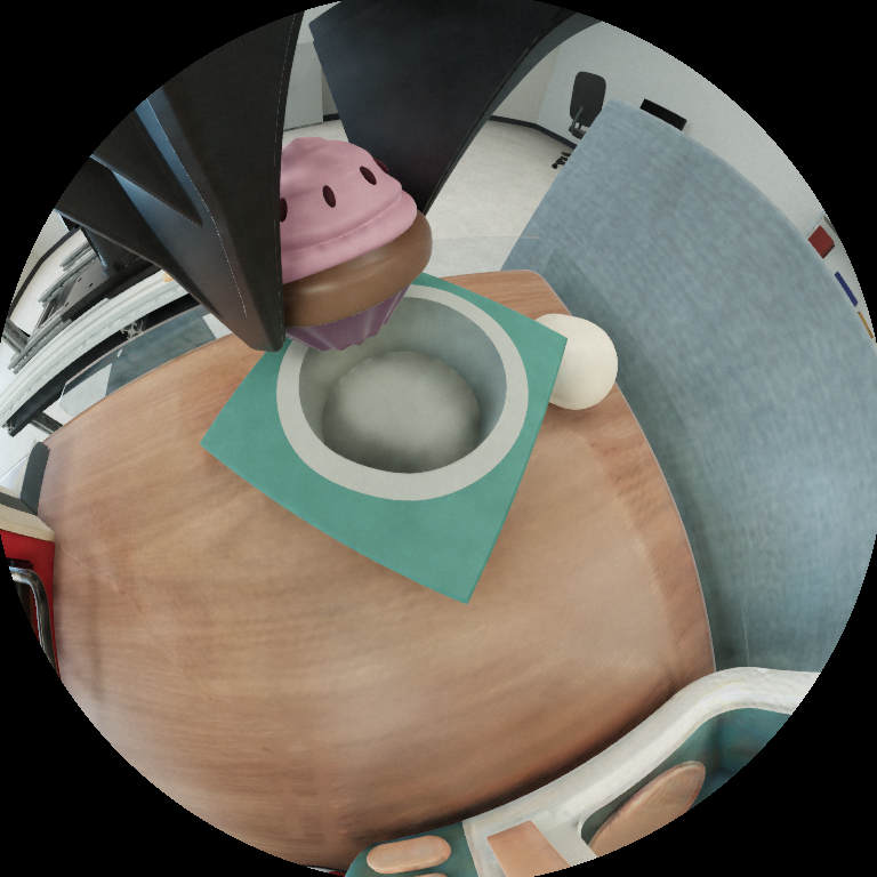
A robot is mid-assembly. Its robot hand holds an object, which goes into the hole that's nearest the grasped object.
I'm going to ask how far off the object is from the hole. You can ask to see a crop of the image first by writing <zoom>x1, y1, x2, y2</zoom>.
<zoom>130, 140, 660, 670</zoom>
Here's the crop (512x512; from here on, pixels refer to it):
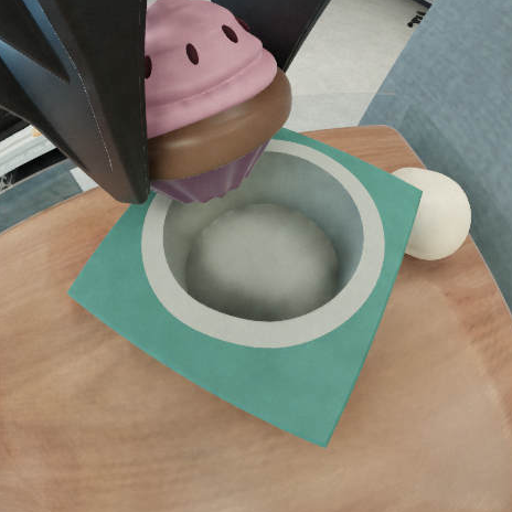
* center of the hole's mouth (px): (263, 221)
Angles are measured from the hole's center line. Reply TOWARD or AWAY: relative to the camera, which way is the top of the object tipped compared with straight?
AWAY
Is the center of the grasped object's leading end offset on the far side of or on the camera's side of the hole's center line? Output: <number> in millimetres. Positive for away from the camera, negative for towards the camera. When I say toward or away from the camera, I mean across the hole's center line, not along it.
18
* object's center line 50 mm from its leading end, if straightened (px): (185, 10)
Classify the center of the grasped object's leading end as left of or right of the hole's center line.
left
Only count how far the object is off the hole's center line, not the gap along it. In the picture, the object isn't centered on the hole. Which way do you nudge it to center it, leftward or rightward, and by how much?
Rightward, 15 mm
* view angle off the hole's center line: 34°
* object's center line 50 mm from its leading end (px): (163, 10)
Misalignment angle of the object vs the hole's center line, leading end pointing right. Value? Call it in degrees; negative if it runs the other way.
6
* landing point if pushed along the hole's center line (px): (208, 179)
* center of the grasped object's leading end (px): (207, 173)
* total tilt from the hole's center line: 9°
